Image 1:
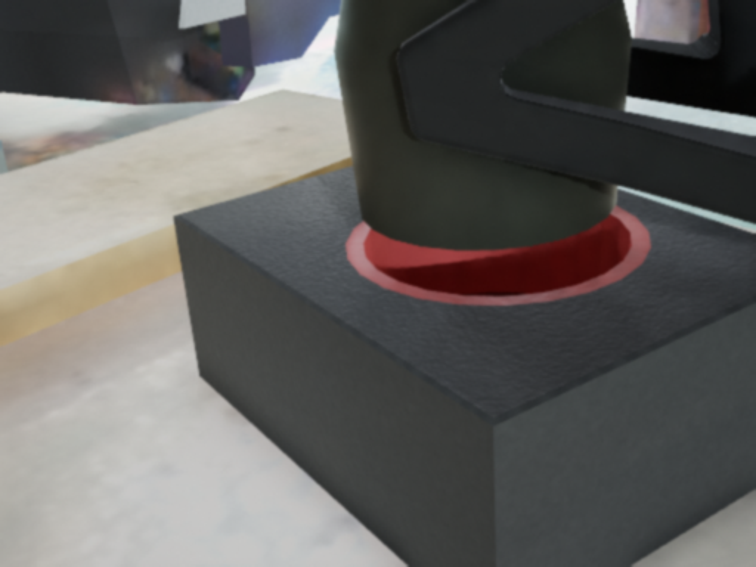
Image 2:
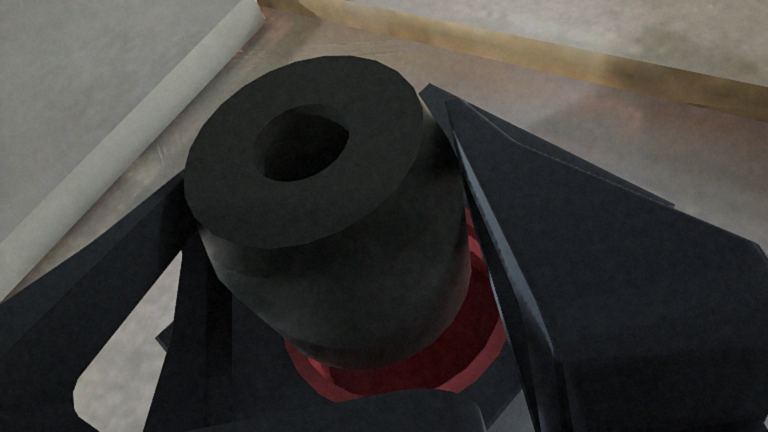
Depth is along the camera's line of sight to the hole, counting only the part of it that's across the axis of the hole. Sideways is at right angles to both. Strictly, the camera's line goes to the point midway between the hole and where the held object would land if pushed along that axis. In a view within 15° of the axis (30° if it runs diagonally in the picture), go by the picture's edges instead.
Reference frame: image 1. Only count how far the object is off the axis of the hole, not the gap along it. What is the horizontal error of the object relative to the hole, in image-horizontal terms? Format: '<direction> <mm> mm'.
left 1.6 mm

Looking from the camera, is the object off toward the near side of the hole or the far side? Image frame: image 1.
Near side

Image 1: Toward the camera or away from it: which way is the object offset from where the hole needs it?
Toward

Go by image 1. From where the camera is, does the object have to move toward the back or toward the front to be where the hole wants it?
back
